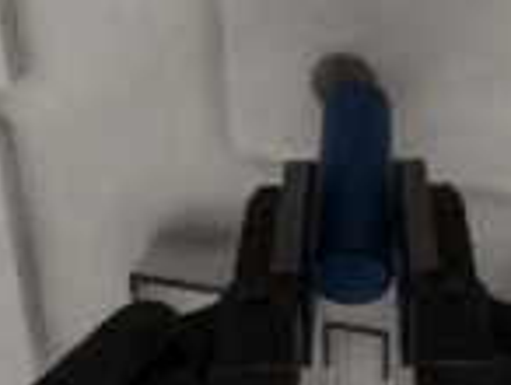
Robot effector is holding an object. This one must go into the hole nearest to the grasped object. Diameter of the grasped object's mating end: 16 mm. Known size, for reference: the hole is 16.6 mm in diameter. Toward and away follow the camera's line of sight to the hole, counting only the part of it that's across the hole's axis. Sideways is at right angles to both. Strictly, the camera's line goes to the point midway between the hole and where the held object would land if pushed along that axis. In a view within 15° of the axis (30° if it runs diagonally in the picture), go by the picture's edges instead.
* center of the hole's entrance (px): (344, 84)
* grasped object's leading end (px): (356, 107)
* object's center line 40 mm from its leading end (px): (353, 240)
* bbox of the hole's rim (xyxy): [311, 53, 378, 116]
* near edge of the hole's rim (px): (359, 58)
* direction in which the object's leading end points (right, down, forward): [0.00, -0.57, 0.82]
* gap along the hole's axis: 9.4 mm
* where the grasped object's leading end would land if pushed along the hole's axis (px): (367, 88)
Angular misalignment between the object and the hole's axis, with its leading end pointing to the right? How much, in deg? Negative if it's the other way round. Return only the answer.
-18
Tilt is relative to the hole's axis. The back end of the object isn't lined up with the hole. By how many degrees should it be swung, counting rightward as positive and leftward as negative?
-18°
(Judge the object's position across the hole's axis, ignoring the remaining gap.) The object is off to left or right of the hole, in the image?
Right
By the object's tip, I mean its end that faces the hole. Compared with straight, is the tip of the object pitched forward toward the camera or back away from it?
The tip is pitched forward toward the camera.
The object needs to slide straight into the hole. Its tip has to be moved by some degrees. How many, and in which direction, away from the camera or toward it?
4 degrees, away from the camera.
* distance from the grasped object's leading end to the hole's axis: 5.6 mm
